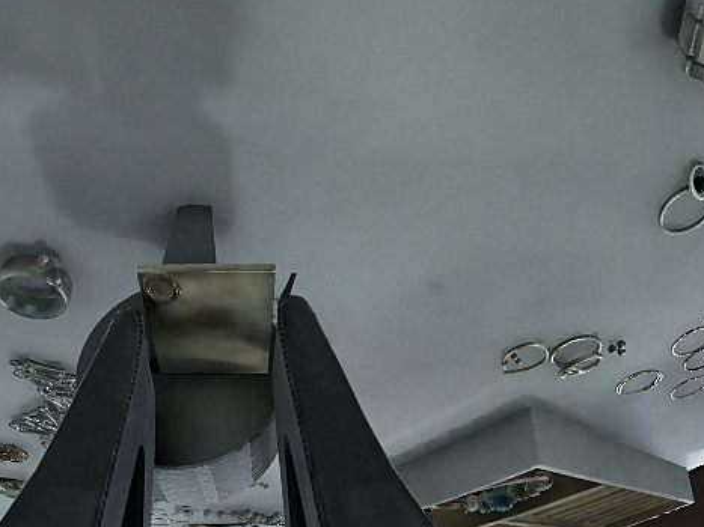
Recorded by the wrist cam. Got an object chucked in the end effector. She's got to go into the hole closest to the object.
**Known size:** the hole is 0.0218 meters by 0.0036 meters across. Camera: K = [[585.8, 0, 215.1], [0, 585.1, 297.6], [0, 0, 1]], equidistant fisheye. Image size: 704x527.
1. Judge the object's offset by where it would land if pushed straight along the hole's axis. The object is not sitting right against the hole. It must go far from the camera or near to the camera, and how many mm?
Far from the camera, by 3.4 mm.
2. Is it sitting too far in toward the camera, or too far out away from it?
Too far in toward the camera
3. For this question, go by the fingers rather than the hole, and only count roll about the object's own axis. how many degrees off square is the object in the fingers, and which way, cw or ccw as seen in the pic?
2° cw
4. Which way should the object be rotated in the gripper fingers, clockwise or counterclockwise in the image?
Counterclockwise
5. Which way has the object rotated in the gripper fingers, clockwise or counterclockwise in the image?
Clockwise
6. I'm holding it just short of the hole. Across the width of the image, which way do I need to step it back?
To the left.
